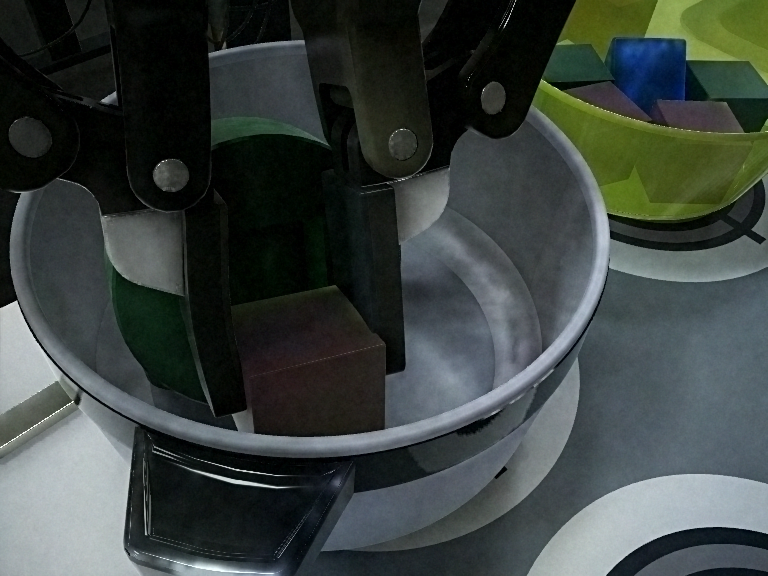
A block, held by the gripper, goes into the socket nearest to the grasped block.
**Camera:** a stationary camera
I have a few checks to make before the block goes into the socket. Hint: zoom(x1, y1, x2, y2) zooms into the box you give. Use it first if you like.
zoom(120, 160, 450, 490)
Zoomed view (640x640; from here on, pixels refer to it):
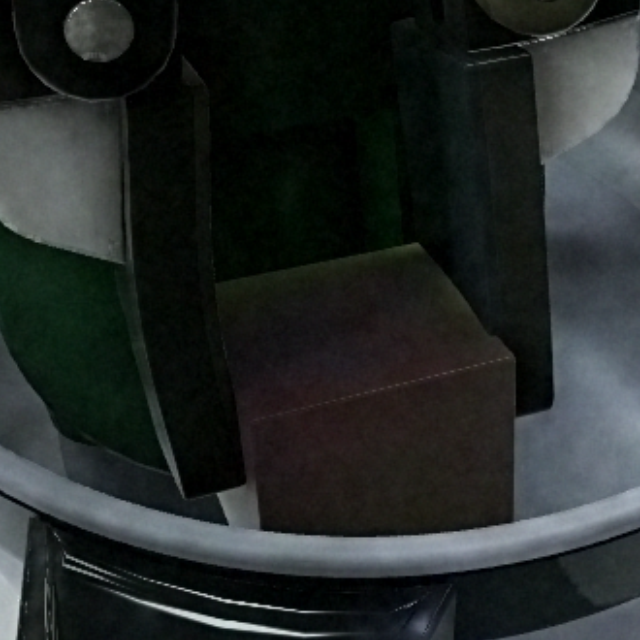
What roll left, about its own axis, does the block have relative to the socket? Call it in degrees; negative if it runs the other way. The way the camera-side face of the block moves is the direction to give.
-1
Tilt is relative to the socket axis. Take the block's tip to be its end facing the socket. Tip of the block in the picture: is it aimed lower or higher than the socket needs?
higher
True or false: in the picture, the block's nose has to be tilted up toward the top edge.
False
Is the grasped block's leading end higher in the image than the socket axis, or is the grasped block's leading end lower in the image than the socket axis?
lower
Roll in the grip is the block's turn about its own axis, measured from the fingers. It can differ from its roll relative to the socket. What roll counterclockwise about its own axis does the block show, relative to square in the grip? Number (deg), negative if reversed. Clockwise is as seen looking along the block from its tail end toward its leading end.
-1
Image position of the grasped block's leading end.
(315, 363)
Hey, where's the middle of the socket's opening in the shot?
(292, 238)
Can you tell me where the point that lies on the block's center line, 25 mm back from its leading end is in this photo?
(393, 498)
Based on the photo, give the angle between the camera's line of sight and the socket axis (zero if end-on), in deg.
28 deg
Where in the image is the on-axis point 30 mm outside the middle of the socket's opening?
(384, 360)
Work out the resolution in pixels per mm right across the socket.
8.9
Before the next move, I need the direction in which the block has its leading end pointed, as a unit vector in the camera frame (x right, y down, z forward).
[-0.42, -0.43, 0.80]
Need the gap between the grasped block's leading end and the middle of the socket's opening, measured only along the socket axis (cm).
0.8 cm
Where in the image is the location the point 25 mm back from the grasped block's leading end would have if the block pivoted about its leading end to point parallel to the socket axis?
(394, 485)
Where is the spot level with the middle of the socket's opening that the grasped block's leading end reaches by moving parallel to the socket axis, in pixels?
(294, 332)
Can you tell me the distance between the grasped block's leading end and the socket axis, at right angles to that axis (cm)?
1.2 cm
